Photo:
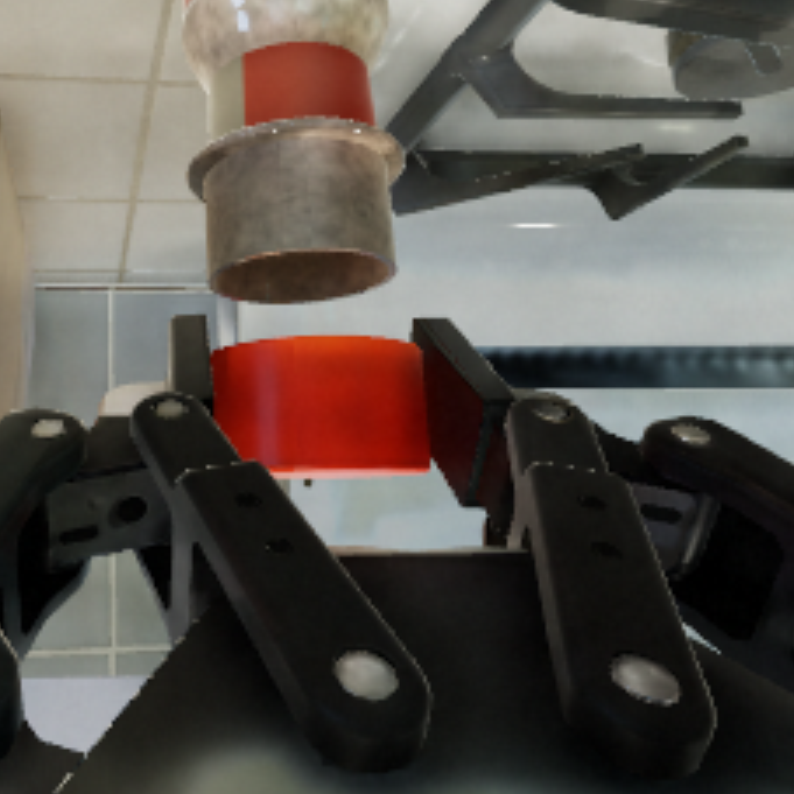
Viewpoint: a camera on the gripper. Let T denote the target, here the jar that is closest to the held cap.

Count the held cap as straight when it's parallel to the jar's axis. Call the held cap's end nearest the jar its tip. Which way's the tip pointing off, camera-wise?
Toward the camera.
